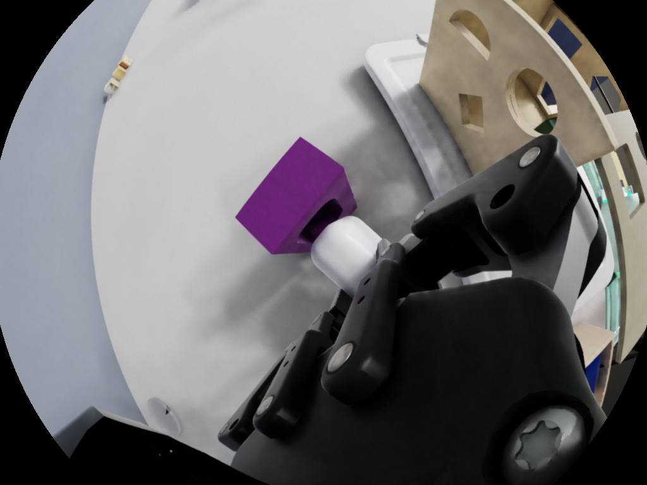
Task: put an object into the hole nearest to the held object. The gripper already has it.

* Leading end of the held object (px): [328, 229]
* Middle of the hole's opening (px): [322, 224]
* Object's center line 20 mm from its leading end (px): [352, 251]
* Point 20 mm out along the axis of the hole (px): [347, 245]
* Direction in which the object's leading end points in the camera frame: [-0.74, -0.67, 0.08]
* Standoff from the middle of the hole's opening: 5.1 mm
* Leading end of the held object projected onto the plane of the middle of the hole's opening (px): [321, 223]

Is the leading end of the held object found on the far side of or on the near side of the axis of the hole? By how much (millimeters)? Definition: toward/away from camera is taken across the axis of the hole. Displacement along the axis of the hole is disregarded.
Hard to tell from this view: somewhere between 6.0 mm to the near side and 6.0 mm to the far side. I'd look again from closer, or from another side.

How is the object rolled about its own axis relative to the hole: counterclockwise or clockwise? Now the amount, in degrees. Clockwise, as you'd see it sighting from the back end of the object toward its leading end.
13° counterclockwise

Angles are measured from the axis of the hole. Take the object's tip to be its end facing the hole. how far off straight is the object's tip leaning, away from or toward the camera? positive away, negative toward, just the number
-5°

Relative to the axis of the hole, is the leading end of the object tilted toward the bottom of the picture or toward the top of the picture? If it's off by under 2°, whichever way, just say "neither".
neither

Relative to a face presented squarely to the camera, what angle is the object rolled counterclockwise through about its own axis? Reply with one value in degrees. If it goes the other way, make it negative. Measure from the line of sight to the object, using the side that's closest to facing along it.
+17
